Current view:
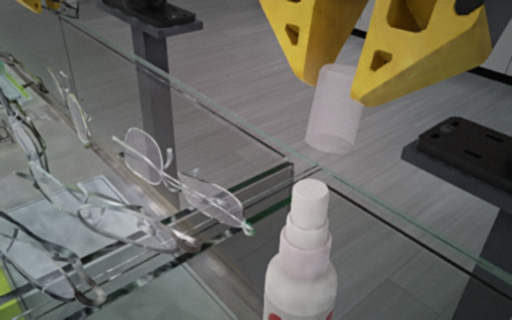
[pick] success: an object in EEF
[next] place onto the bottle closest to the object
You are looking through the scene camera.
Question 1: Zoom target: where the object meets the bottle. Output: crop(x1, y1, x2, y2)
crop(280, 30, 480, 230)
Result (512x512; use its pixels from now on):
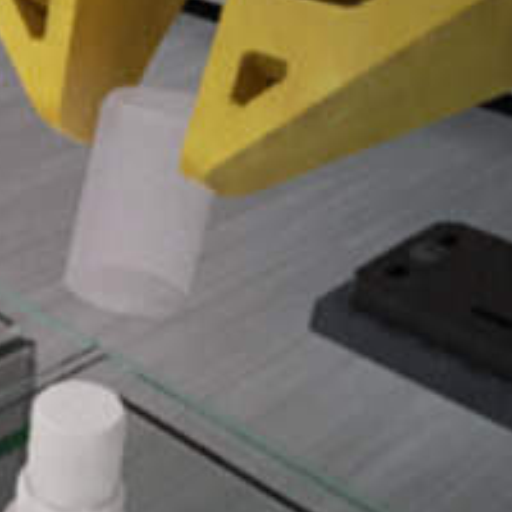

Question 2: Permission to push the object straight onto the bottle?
No. Swing the object's back end 5° left and 9° to the near side, pivoting on its leading end. Shift the object 3.8 mm left and 6.8 mm to the near side. Then push it straight on.

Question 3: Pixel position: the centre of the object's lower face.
[125, 288]

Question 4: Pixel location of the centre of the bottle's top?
[80, 405]

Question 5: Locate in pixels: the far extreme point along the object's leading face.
[126, 266]

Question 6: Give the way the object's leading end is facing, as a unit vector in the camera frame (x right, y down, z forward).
[-0.14, 0.89, 0.43]

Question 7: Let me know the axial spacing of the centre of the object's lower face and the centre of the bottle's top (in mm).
14.9 mm

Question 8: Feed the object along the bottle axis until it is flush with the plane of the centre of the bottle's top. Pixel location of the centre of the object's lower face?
[112, 380]
